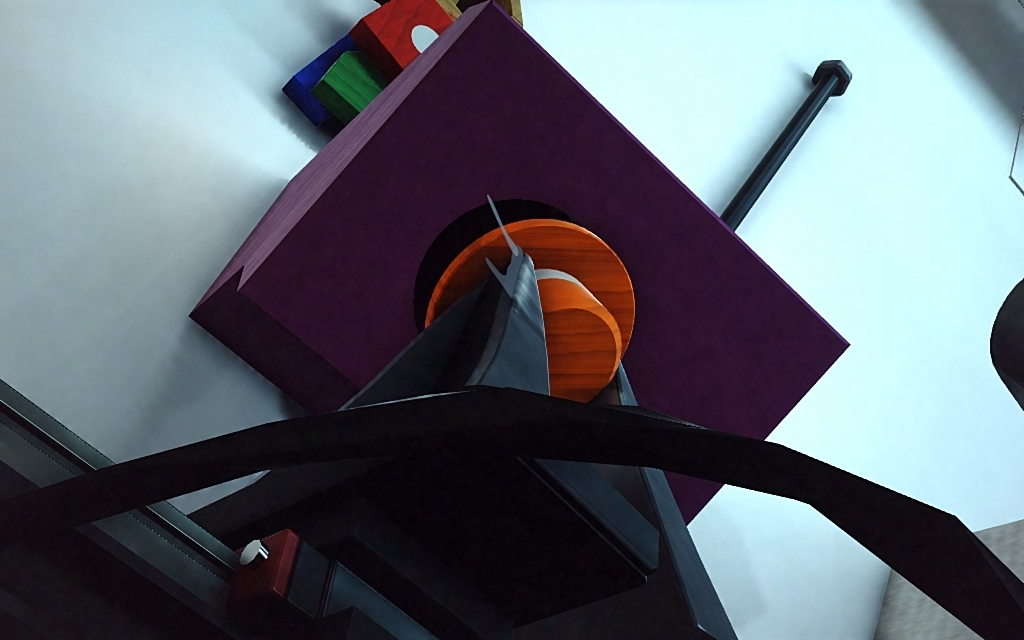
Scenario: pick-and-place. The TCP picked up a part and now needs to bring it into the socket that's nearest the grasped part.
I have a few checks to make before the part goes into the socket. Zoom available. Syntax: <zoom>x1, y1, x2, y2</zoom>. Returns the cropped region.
<zoom>390, 110, 760, 480</zoom>
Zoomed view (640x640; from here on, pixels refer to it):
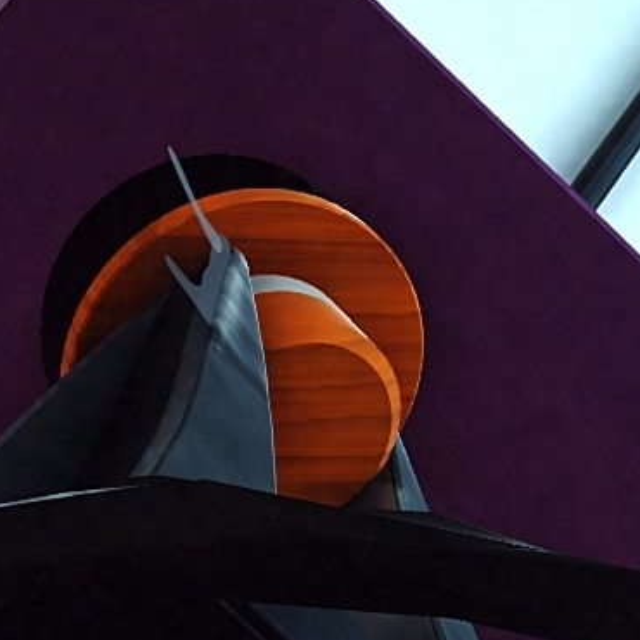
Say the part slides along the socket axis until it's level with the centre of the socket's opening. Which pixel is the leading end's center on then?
[206, 326]
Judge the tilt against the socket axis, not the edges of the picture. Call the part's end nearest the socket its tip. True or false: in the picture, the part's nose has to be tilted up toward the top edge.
False
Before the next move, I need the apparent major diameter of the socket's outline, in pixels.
348 px
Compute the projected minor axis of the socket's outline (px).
333 px
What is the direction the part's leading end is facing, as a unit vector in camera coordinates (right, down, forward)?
[-0.31, -0.40, 0.86]
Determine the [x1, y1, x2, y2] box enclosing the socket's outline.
[41, 155, 382, 494]
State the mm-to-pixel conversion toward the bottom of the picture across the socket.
9.3
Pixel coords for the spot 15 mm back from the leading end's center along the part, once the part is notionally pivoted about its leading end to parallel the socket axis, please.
[272, 399]
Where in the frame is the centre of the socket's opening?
[214, 328]
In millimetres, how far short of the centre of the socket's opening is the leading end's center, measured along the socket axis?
19.1 mm
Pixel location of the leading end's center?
[240, 364]
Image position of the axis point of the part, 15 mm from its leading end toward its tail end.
[295, 430]
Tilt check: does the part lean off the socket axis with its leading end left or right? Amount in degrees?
left, 8 deg
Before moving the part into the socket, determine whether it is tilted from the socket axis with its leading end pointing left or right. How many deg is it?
left, 8 deg
